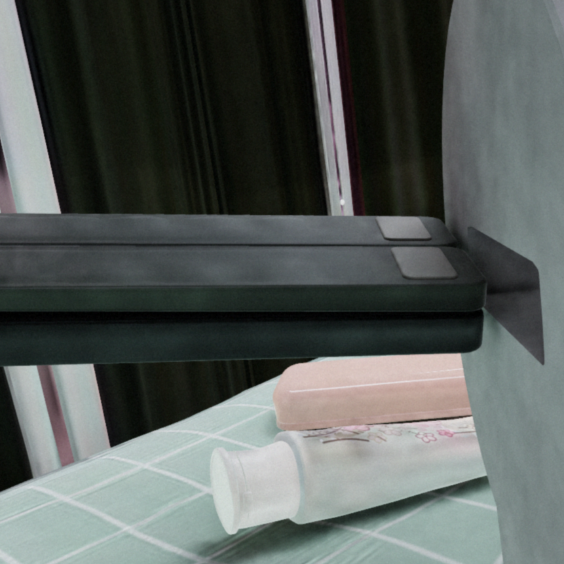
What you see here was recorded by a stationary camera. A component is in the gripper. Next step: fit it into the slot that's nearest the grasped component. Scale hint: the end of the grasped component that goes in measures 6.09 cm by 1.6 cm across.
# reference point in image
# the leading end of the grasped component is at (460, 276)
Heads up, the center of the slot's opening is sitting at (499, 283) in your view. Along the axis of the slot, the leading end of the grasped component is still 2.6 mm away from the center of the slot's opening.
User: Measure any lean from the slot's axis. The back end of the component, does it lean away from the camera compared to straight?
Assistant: No
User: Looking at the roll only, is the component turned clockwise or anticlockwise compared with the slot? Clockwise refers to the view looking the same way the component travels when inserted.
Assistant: clockwise
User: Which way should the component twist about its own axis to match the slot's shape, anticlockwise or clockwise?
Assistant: anticlockwise
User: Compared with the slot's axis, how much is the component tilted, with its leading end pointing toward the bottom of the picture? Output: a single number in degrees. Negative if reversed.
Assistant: 6
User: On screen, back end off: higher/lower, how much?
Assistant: Higher, 6°
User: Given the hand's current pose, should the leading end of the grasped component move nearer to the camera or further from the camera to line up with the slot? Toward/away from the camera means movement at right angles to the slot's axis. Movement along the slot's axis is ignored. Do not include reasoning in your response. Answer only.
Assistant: nearer
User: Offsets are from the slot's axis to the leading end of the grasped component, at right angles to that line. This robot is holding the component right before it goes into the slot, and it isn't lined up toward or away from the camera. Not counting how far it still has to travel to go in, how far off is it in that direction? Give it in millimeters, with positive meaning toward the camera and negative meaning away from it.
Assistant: -30.0 mm
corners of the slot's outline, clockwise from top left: (466, 223), (539, 265), (544, 367), (472, 296)
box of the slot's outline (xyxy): [466, 223, 544, 367]
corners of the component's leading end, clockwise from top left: (440, 216), (491, 282), (485, 351), (437, 271)
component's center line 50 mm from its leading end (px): (246, 276)
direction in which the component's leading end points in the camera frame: [0.98, -0.02, 0.17]
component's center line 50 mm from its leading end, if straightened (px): (249, 301)
